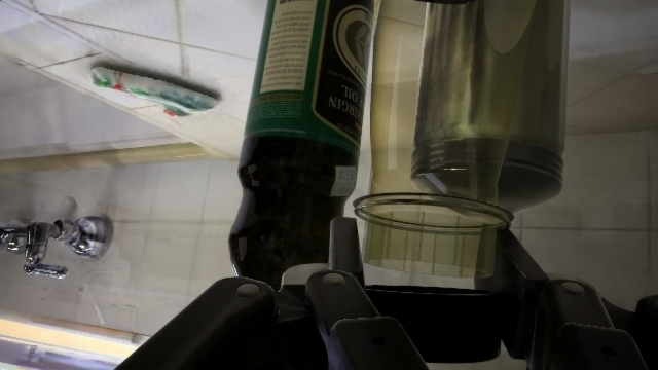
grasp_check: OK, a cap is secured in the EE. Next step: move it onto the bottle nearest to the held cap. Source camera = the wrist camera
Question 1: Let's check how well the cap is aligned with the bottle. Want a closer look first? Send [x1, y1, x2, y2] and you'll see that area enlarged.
[330, 150, 550, 370]
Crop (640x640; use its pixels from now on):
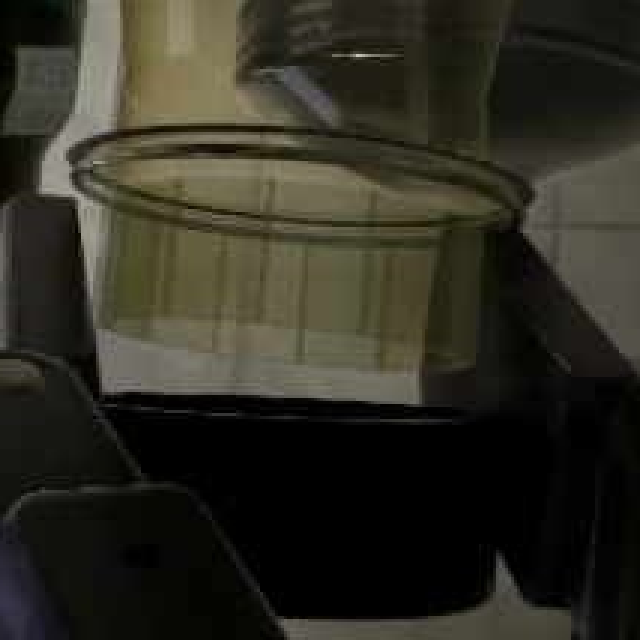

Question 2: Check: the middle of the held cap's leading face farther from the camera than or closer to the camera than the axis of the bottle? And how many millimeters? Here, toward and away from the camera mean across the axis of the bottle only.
Can't tell exactly from this view: probably between 6.0 mm closer and 5.0 mm farther. A closer look or another angle would help.
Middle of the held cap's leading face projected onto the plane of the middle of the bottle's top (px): [278, 346]

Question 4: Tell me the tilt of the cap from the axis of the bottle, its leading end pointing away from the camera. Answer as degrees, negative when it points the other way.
-6.9

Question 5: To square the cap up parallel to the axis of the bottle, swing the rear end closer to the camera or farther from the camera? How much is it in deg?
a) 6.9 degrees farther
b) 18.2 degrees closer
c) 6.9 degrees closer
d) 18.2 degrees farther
c

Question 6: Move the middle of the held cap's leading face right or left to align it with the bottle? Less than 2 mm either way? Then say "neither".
neither
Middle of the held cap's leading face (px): [274, 403]
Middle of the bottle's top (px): [280, 345]
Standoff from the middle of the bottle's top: 5.3 mm
